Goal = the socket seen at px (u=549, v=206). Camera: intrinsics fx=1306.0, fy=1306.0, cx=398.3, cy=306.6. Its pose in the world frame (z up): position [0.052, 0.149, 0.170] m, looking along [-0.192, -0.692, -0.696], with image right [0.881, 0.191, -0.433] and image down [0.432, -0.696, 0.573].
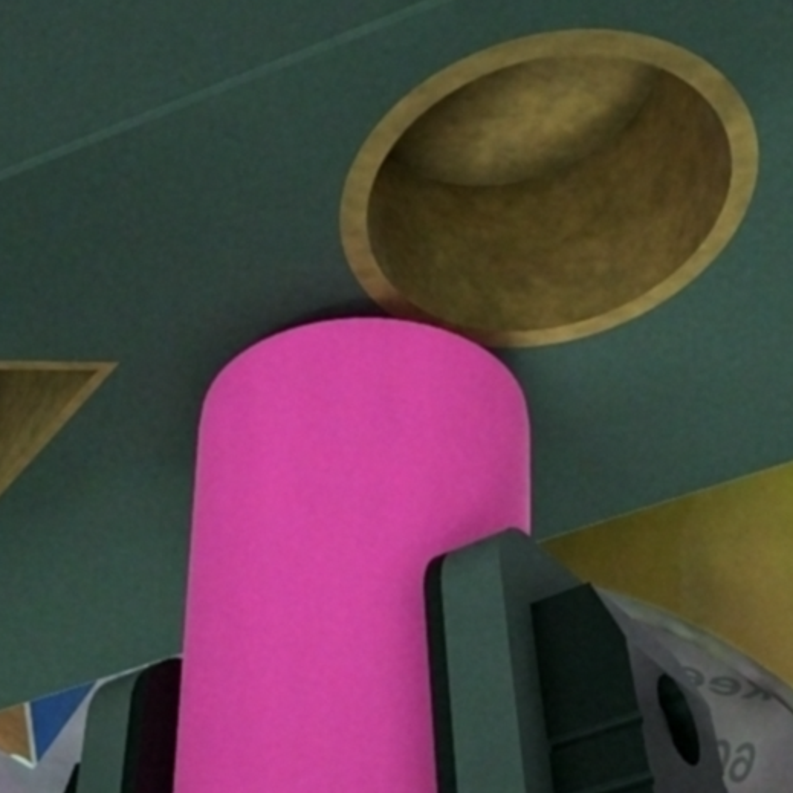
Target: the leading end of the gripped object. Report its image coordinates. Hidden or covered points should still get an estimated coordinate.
(364, 426)
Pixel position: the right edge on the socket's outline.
(732, 168)
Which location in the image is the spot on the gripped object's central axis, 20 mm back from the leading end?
(364, 607)
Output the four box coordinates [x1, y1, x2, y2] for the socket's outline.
[366, 54, 730, 331]
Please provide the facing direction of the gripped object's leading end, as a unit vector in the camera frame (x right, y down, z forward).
[-0.02, -0.73, 0.68]
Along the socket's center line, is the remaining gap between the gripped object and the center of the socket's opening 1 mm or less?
no
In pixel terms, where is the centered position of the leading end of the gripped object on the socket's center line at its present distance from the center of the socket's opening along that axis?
(562, 249)
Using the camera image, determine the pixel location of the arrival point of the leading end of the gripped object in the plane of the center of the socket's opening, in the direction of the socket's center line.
(358, 382)
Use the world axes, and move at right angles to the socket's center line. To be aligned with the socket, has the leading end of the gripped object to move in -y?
no
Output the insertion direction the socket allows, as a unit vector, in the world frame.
[-0.55, 0.00, -0.84]
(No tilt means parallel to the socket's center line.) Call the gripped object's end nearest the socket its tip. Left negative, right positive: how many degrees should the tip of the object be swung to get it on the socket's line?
-6°
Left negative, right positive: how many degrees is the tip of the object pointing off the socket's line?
6°
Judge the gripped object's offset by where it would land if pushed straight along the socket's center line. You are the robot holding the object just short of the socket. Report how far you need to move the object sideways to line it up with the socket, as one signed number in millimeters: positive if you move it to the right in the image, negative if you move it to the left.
+21 mm
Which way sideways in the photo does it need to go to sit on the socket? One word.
right
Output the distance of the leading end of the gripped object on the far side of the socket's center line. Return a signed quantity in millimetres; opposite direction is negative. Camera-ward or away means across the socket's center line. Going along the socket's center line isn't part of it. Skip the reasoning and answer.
19
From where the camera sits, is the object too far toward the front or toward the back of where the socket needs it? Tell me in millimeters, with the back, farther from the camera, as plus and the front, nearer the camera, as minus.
+19 mm
